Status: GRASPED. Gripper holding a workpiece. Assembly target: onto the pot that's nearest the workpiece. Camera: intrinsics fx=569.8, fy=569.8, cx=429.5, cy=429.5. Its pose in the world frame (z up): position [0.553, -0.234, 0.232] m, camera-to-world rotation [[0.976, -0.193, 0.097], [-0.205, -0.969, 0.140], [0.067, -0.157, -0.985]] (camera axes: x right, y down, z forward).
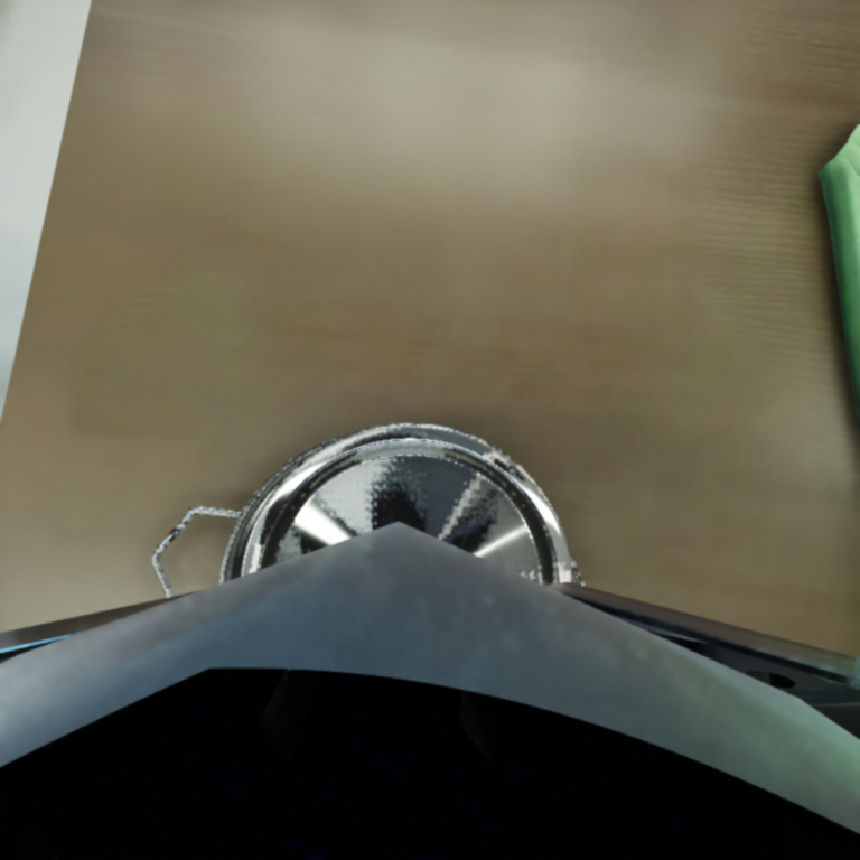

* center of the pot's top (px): (377, 585)
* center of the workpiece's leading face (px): (409, 587)
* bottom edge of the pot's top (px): (375, 754)
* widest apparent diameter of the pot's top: 324 px
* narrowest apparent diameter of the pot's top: 311 px
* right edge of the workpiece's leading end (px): (571, 586)
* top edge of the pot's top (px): (379, 430)
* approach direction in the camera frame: [-0.07, 0.16, 0.99]
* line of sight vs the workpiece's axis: 18°
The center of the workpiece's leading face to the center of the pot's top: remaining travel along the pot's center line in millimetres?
Unclear from nearly end-on: about 0 to 16 mm. A look from the side would help.
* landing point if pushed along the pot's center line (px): (408, 583)
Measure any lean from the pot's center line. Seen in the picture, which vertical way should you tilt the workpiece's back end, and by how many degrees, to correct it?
Up, 12°
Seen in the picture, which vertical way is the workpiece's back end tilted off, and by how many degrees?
Down, 12°
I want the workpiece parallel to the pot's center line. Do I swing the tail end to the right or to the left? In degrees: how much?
0°
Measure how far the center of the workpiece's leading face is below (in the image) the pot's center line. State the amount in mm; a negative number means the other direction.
-1
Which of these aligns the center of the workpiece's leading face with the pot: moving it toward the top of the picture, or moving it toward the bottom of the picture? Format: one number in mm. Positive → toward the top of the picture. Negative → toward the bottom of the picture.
-1
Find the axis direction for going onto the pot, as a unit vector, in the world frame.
[0.00, 0.00, -1.00]
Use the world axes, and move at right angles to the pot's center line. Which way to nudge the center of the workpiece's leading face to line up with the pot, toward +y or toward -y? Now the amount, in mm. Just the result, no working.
1 mm +y
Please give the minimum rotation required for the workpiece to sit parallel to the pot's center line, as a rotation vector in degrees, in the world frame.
[-12, 3, 0]
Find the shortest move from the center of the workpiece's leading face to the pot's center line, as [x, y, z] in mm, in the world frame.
[-9.7, 1.3, 0.0]
